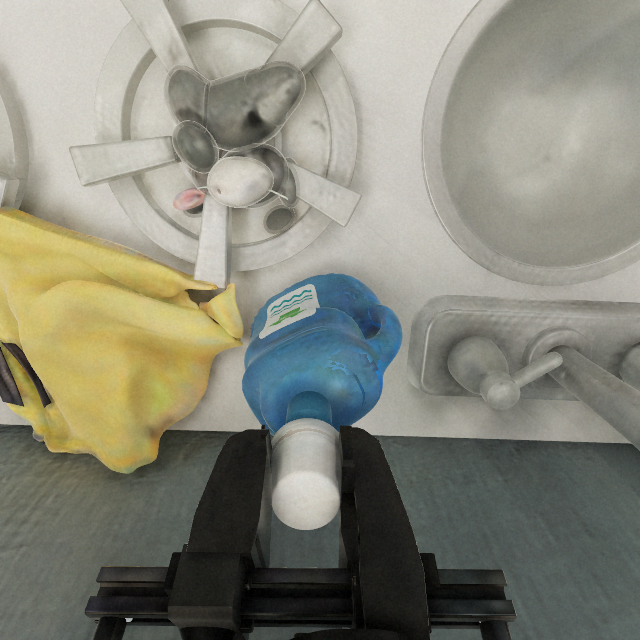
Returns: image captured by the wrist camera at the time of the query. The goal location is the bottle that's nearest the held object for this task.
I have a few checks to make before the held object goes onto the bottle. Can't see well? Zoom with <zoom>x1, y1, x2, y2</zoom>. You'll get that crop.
<zoom>250, 380, 400, 530</zoom>
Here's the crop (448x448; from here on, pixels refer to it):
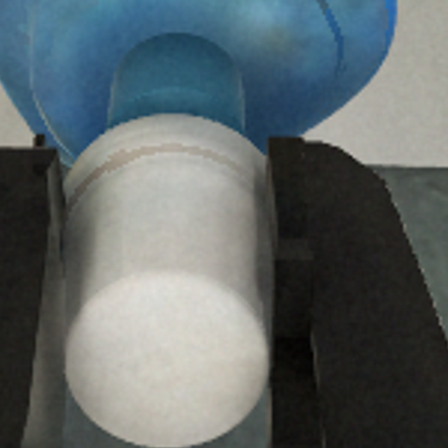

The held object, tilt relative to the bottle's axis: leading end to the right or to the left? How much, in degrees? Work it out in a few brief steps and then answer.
Leading end at (172, 214)
20 mm back along its center line: (168, 335)
If it were straight, that would be at (166, 348)
The difference has a component of 1.2 px to the right
At about 10.69 px/mm, that's 1.2 / 10.69 = 0.1 mm
Its tail end leans asin(0.1 / 20) = 0° that way
So: 0 deg

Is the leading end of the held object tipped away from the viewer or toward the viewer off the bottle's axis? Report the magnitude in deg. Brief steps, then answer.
If it were straight, the held object would be seen about 37° from end-on
It's seen about 33° from end-on
Its tail end leans 37 - 33 = 4° toward the viewer, so its leading end points away from the viewer
So: 4 deg away

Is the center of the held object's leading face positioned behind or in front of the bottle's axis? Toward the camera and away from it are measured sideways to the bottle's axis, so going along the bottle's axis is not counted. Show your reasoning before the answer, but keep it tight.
Leading end at (172, 214), bottle at (175, 150)
Gap along the axis ≈ 1.5 mm
Pushed straight on, it lands at (172, 206)
Its miss has a component of 55.6 px away from the viewer
Scale that way ≈ 7.79 px/mm
Offset = 55.6 / 7.79 = 7.1 mm
So: Behind
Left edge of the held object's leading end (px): (57, 210)
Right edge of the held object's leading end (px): (285, 218)
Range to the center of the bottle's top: 13.7 cm
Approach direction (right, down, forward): [0.00, -0.32, 0.95]
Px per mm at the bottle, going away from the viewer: 7.9
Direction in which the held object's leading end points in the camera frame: [-0.01, -0.25, 0.97]
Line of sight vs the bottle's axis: 34 deg
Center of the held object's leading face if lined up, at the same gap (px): (174, 158)
